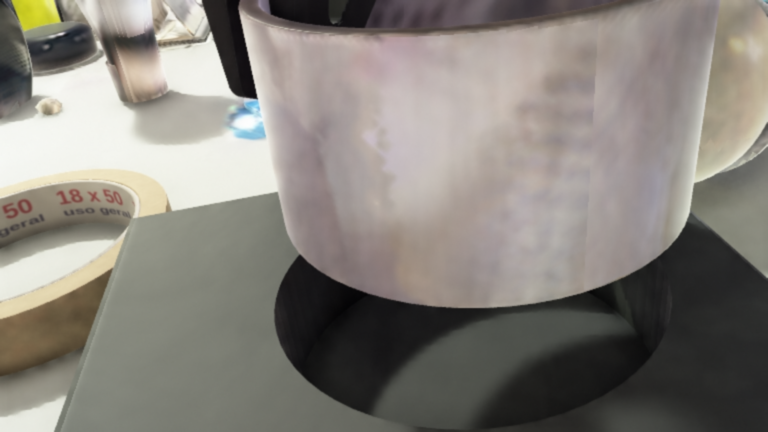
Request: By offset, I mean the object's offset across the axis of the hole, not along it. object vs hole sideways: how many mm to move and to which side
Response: 4.2 mm, left

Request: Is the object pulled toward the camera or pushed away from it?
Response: pushed

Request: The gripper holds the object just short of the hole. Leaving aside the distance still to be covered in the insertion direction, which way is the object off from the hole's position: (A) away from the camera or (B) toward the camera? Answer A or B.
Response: A

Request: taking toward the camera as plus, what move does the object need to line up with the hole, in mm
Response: +6.2 mm
